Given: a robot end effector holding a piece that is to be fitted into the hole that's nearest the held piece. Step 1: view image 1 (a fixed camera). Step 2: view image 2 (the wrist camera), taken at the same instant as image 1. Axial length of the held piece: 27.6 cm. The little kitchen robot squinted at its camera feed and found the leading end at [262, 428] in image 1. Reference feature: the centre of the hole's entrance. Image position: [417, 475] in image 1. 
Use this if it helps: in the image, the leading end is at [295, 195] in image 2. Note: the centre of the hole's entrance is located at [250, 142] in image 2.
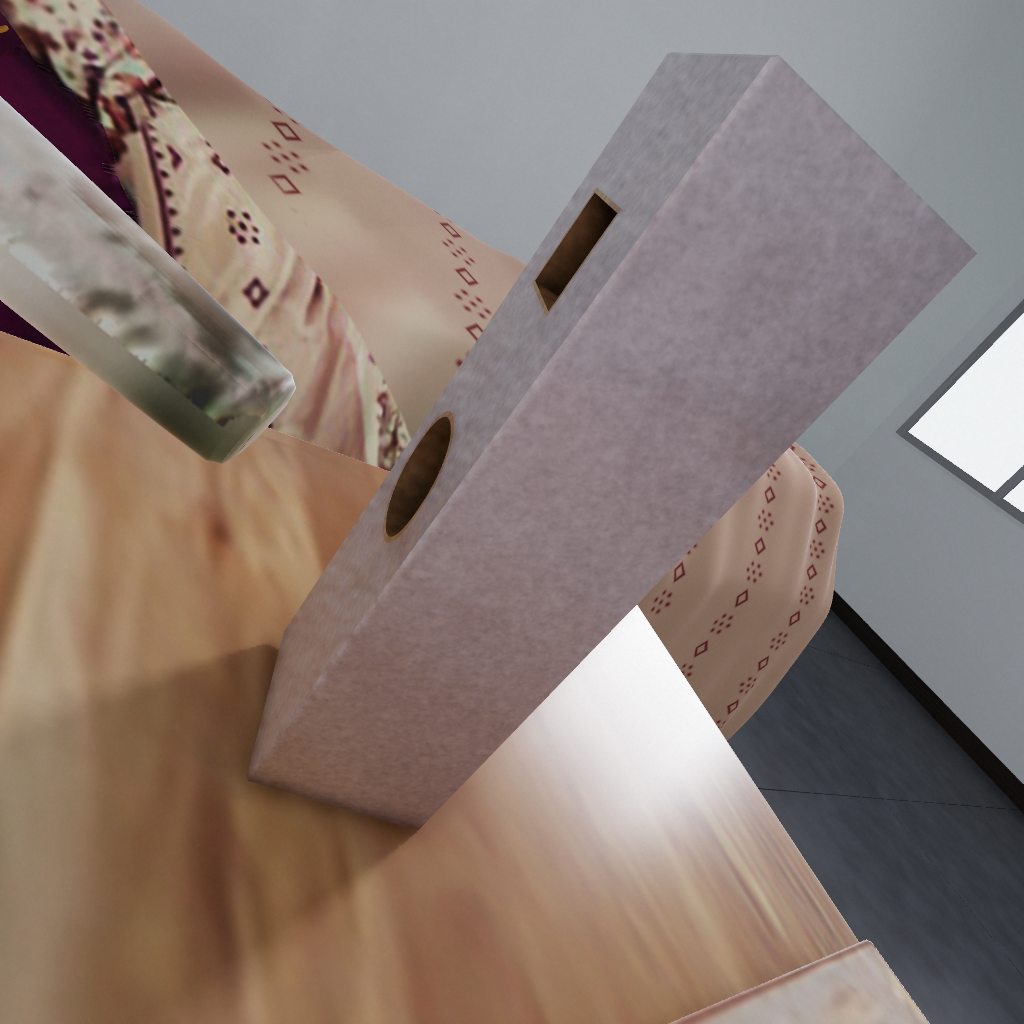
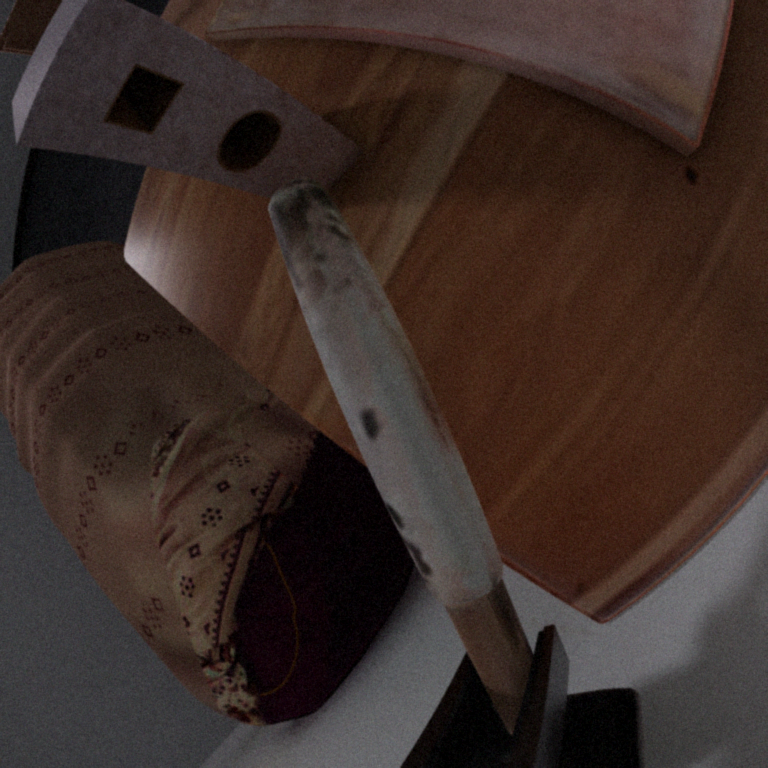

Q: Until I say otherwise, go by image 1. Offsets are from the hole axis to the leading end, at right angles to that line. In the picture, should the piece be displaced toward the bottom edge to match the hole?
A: No

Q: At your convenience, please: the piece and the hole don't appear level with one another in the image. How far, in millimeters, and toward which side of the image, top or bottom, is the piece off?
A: Toward the bottom, 5 mm

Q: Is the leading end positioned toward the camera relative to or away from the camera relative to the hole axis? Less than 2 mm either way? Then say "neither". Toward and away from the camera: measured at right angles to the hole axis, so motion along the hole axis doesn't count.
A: away

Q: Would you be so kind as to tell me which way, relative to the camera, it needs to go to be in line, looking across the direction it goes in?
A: Toward the camera

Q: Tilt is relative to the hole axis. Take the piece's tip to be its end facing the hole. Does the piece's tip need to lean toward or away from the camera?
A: It needs to lean away from the camera.

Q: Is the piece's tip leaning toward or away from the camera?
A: It's leaning toward the camera.
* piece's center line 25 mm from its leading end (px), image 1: [156, 335]
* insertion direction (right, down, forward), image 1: [0.82, 0.43, 0.38]
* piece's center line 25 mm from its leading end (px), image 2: [317, 244]
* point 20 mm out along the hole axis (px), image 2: [276, 166]
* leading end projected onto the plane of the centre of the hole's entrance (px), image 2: [256, 157]
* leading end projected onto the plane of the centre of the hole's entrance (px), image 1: [396, 494]
